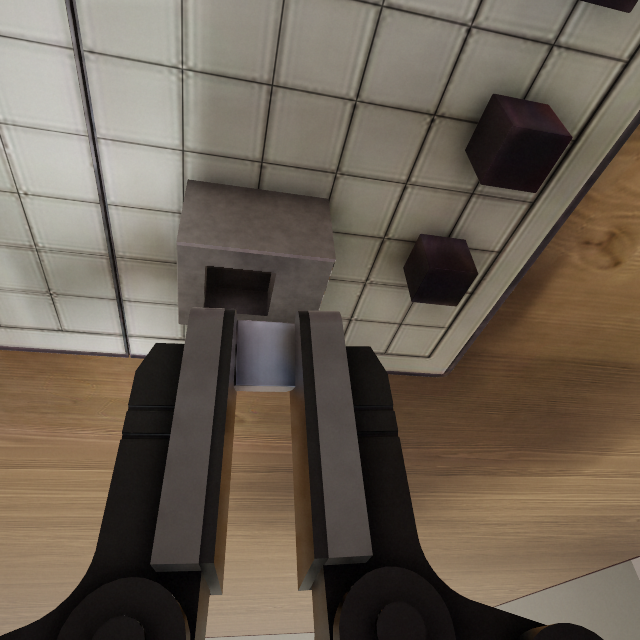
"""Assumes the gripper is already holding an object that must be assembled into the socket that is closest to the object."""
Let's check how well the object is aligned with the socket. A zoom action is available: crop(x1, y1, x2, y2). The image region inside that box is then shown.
crop(140, 220, 360, 440)
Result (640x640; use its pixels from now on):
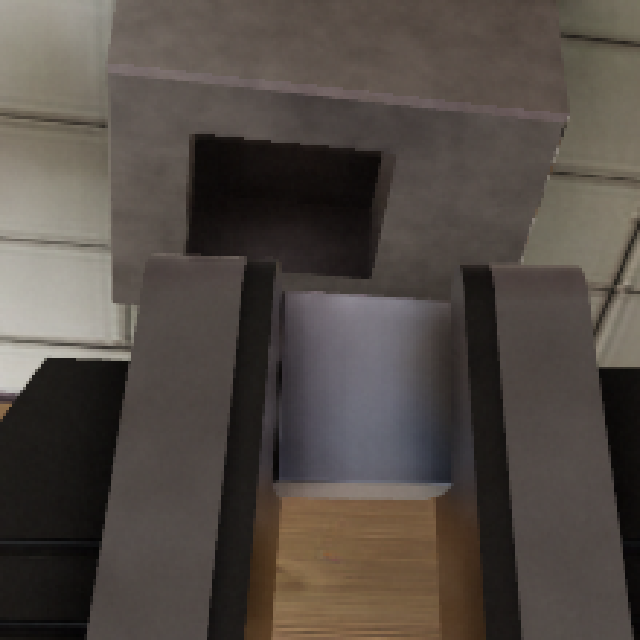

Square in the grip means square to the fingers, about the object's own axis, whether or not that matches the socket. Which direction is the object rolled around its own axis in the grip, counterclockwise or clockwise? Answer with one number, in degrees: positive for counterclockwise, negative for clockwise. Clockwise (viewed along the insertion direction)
-11.4

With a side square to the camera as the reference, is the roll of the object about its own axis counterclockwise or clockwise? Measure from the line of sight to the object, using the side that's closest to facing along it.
clockwise

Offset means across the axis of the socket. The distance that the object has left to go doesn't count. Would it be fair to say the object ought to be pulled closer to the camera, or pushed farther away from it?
pulled

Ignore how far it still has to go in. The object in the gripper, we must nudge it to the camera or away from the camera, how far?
To the camera, 1.1 mm.

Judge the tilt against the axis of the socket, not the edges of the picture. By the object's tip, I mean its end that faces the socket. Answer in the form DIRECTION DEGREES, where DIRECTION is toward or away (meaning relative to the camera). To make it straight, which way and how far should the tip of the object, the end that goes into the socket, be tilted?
away 25.9

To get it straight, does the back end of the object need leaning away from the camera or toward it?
Toward the camera

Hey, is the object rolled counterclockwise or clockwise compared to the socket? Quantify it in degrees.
clockwise, 5.9°

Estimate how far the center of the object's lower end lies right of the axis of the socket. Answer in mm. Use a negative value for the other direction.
4.7

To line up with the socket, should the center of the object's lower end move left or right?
left

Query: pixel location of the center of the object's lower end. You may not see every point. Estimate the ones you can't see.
(360, 314)

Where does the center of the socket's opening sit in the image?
(286, 211)

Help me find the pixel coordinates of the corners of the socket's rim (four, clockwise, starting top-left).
(189, 132), (396, 154), (371, 279), (184, 264)

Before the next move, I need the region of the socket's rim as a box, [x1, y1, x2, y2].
[184, 132, 396, 279]

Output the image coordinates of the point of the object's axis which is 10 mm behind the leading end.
(357, 480)

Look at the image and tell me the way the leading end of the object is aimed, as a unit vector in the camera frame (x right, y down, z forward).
[-0.01, -0.97, 0.23]

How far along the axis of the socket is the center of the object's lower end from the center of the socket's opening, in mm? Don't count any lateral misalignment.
7.3 mm

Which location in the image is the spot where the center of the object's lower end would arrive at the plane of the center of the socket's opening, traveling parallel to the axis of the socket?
(361, 225)
